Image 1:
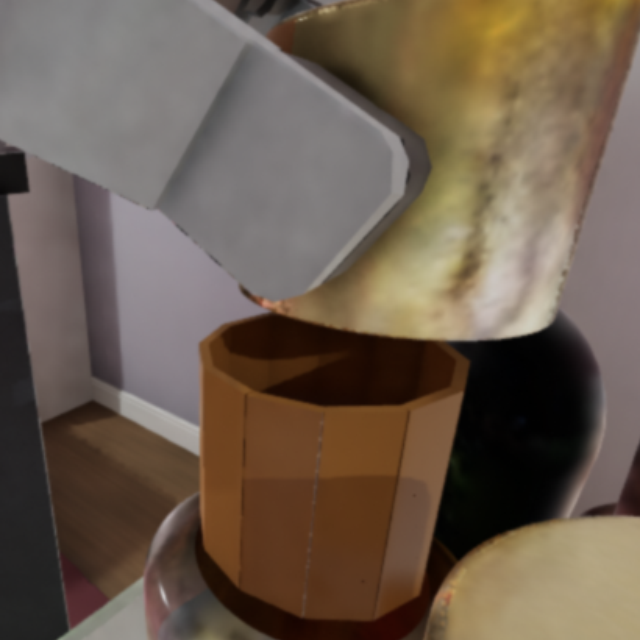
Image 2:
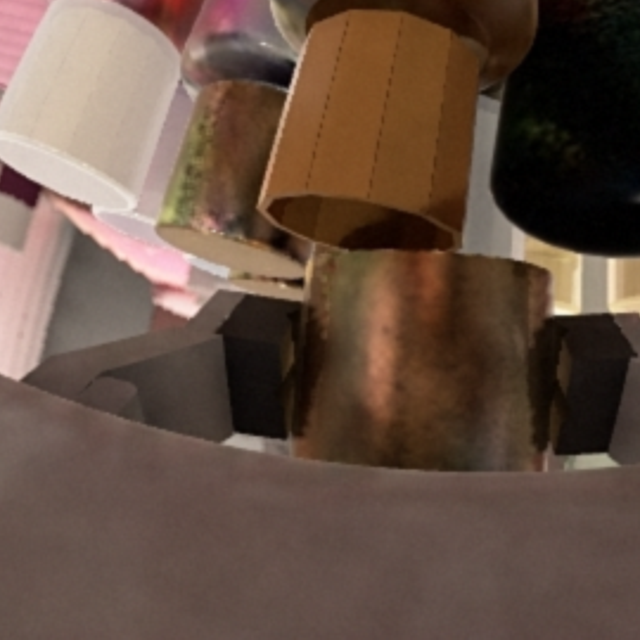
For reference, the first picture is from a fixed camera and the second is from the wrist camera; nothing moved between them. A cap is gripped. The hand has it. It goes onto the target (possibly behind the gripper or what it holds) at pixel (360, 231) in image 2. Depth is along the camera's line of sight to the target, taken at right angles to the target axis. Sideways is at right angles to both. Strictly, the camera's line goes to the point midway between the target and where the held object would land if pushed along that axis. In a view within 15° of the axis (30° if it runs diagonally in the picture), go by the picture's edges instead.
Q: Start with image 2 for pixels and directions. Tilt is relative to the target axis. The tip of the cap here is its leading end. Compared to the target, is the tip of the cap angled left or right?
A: Left.
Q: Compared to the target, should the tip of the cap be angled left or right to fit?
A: Right.
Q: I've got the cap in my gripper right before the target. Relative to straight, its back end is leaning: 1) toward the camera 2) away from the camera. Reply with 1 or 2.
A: 2
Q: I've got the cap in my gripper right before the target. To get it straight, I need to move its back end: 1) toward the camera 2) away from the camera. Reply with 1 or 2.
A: 1
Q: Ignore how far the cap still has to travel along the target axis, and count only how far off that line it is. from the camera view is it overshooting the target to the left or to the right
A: to the right
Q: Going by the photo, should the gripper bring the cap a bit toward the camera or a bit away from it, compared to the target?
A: A bit toward the camera, 2.2 mm.
